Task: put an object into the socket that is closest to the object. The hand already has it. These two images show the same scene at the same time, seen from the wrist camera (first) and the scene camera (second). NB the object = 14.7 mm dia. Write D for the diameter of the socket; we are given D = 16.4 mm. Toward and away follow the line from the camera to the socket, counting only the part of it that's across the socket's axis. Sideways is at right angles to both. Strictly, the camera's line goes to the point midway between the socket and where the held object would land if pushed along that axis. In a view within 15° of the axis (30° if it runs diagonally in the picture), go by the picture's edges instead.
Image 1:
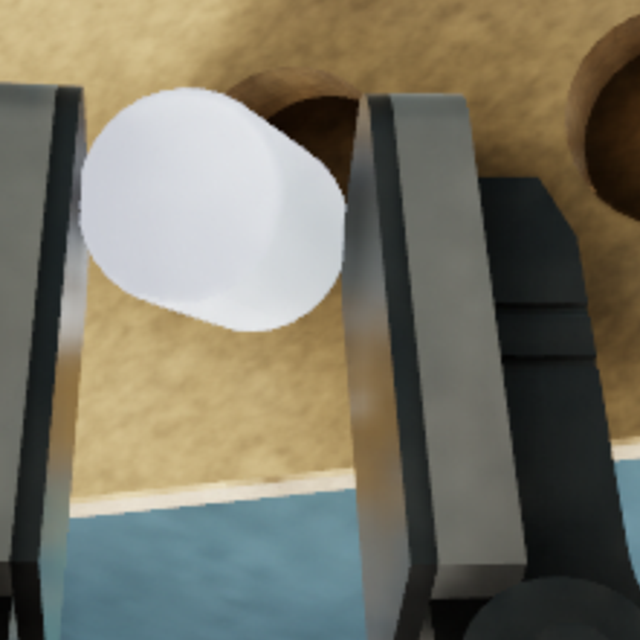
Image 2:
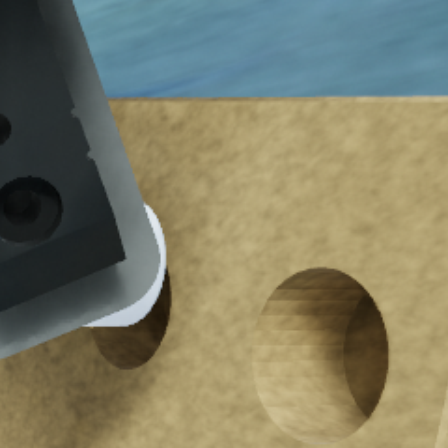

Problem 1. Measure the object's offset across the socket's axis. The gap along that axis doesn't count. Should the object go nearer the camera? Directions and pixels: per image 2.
No
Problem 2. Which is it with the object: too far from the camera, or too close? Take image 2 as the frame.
Too close to the camera, 3 mm.
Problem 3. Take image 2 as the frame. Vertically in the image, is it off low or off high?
High
